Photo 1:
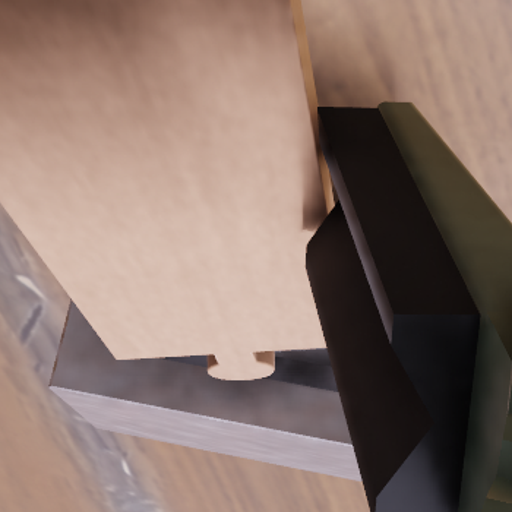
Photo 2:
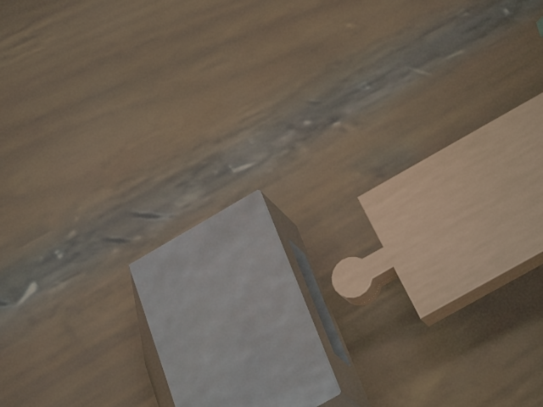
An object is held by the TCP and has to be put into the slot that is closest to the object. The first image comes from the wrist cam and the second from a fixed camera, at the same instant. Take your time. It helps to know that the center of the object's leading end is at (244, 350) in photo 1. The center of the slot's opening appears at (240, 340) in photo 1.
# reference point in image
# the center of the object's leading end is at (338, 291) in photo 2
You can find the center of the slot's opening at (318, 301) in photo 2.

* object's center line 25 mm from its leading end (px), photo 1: (225, 306)
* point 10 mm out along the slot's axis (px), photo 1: (234, 327)
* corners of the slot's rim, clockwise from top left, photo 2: (287, 237), (304, 253), (351, 368), (334, 353)
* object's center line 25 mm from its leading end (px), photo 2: (418, 246)
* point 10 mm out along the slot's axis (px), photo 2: (349, 284)
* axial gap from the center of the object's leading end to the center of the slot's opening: 7 mm
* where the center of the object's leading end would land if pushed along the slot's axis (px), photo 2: (316, 303)
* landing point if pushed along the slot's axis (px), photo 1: (248, 358)
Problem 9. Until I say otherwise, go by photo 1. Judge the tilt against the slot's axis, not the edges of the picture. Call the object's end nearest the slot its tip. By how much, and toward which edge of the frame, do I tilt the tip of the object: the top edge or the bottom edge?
3° toward the top edge
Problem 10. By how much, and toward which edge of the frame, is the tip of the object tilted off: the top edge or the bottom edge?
3° toward the bottom edge
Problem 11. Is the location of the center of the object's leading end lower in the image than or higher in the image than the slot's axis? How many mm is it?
3 mm lower
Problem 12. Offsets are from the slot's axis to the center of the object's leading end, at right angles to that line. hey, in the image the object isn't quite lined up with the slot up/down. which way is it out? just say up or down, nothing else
down
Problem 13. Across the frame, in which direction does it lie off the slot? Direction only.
right
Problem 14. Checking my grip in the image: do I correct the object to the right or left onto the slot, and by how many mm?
Left, 1 mm
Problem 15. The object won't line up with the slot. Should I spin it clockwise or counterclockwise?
Spin it 13° clockwise.
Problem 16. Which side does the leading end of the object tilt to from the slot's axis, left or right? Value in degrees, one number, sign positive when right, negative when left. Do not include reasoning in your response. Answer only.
1
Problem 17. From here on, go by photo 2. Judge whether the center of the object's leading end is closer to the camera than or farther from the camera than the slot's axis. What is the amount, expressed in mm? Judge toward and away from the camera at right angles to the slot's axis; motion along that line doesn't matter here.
4 mm closer
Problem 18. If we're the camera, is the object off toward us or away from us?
toward us
